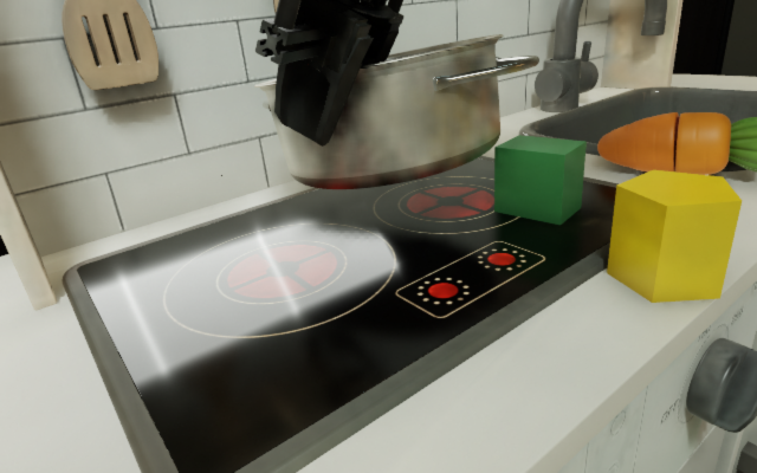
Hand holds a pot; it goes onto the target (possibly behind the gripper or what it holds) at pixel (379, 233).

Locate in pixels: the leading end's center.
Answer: (395, 161)
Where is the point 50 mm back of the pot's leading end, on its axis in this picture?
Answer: (377, 64)
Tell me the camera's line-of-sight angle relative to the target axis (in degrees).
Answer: 66°
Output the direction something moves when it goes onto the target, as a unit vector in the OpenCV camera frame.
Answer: [0.09, 0.90, 0.42]
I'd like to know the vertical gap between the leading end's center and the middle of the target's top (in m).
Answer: 0.0325 m
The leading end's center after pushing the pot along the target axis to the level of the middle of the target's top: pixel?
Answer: (400, 218)
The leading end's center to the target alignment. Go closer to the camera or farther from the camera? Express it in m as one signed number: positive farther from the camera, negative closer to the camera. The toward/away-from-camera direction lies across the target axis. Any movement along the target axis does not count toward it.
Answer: -0.0186
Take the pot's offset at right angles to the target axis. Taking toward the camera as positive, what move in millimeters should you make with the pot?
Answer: 18.6 mm
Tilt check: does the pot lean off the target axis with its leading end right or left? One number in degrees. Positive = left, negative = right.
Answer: -6
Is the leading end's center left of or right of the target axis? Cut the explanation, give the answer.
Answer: Right
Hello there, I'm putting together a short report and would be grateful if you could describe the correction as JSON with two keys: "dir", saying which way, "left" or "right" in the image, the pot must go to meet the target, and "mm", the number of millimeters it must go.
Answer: {"dir": "left", "mm": 11.9}
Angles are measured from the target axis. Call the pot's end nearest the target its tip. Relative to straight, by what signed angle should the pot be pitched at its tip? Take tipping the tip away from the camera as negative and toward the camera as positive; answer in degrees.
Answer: -4°
